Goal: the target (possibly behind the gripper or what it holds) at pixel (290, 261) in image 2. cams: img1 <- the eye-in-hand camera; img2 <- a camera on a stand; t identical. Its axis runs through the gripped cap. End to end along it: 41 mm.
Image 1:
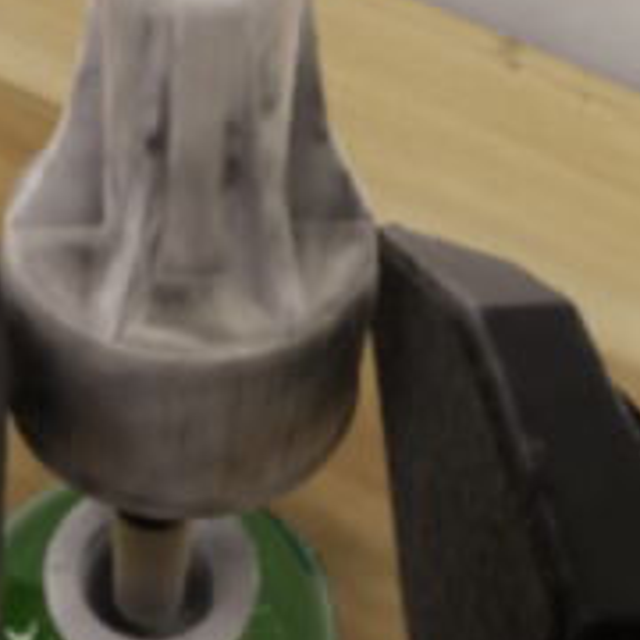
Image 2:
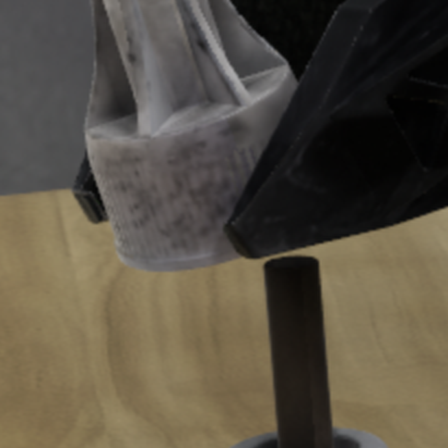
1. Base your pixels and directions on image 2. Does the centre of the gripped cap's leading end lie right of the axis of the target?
No

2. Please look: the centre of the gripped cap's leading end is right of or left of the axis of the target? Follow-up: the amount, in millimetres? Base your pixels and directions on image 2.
Left, 7 mm

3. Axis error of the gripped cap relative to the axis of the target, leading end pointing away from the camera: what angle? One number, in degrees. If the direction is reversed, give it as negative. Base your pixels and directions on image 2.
7

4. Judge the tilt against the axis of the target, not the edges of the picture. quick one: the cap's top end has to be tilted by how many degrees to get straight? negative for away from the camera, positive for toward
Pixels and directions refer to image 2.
-7°

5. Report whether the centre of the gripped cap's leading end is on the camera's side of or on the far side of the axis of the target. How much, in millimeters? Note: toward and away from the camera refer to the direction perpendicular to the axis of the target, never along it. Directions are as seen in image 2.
Camera's side, 2 mm

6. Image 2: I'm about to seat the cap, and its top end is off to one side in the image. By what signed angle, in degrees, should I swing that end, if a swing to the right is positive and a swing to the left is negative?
12°

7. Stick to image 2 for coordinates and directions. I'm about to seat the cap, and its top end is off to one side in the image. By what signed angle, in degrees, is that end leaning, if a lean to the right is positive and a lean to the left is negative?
-12°
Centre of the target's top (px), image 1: [153, 490]
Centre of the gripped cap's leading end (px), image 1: [181, 372]
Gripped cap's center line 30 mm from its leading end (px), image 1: [198, 70]
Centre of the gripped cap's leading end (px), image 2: [226, 221]
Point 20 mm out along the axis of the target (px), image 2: [276, 104]
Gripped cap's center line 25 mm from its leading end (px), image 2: [166, 37]
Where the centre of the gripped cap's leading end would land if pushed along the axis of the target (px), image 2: [231, 271]
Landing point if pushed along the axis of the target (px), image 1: [179, 405]

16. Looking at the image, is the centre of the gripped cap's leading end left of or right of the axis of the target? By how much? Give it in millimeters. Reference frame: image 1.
Right, 2 mm

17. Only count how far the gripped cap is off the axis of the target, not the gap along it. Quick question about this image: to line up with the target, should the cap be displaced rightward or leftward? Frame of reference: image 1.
It should be displaced leftward.
